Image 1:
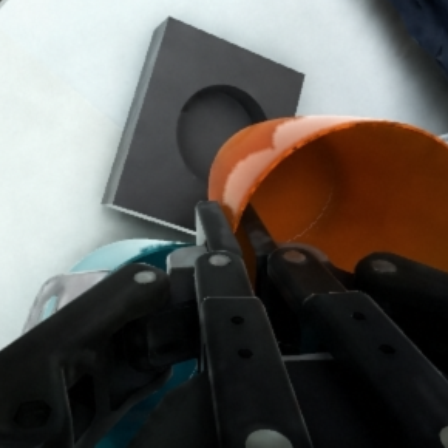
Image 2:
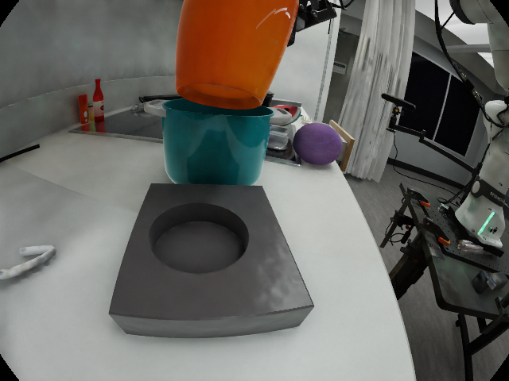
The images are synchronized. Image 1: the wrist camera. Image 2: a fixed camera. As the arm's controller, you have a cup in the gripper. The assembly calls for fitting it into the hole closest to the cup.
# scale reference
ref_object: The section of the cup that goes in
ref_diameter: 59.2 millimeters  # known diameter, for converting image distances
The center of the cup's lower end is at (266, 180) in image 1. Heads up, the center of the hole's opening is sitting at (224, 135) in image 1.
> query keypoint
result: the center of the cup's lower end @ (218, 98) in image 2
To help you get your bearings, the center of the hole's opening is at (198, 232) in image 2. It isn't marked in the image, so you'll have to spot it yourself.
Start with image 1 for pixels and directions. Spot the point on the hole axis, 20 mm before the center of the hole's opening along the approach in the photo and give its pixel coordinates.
(242, 131)
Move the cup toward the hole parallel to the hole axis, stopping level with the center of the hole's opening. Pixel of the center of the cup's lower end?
(196, 185)
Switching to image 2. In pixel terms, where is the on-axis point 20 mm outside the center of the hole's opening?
(197, 204)
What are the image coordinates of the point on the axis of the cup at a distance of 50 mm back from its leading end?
(233, 29)
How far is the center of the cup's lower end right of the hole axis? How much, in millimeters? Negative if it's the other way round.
8
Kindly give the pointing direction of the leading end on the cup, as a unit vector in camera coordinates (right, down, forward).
[-0.16, 0.98, 0.15]
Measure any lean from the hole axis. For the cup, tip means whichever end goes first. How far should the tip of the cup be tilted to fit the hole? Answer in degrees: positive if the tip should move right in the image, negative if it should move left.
+5°
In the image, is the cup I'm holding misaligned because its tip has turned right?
No
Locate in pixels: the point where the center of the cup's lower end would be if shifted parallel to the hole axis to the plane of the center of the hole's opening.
(211, 200)
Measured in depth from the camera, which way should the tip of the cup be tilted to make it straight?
Away from the camera
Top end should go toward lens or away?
toward
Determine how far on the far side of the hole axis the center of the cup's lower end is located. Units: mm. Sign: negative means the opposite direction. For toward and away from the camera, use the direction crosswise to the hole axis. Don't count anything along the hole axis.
33
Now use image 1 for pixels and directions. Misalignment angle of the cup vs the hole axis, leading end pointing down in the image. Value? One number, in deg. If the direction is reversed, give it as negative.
-16
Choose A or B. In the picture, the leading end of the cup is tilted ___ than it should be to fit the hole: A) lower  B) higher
B
